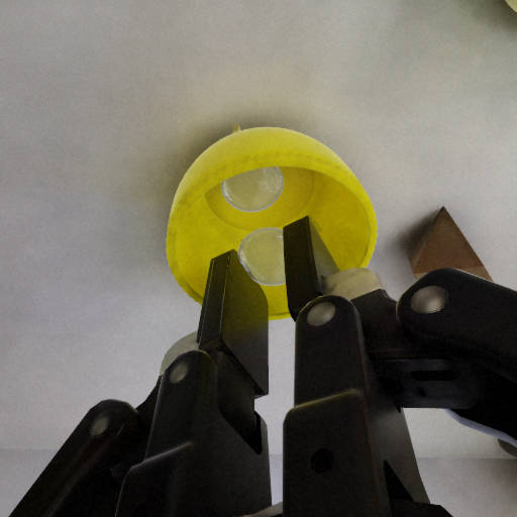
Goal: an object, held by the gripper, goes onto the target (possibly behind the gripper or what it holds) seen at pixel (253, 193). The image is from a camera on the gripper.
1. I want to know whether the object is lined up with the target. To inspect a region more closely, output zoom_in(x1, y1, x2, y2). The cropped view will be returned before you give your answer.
zoom_in(160, 130, 330, 300)
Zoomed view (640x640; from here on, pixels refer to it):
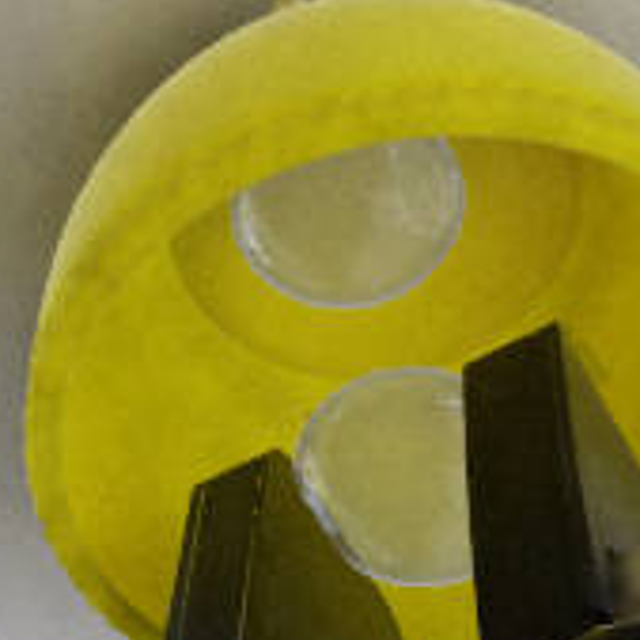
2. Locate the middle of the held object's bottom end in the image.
(415, 459)
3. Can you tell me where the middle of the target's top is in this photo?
(353, 238)
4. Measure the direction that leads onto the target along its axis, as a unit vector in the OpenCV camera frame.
[-0.11, -0.66, 0.75]
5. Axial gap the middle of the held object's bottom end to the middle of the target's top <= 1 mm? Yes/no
no
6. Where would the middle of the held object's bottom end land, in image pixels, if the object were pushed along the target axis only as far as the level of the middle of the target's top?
(386, 316)
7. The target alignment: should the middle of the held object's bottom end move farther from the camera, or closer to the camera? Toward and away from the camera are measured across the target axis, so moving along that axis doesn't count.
closer
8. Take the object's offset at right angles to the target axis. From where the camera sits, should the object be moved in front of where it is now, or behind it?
in front
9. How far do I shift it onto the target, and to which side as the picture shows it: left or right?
1.5 mm to the left
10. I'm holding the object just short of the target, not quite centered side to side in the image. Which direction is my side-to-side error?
Rightward.
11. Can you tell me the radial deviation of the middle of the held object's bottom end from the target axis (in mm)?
8.6
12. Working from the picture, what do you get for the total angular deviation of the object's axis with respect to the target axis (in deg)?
4
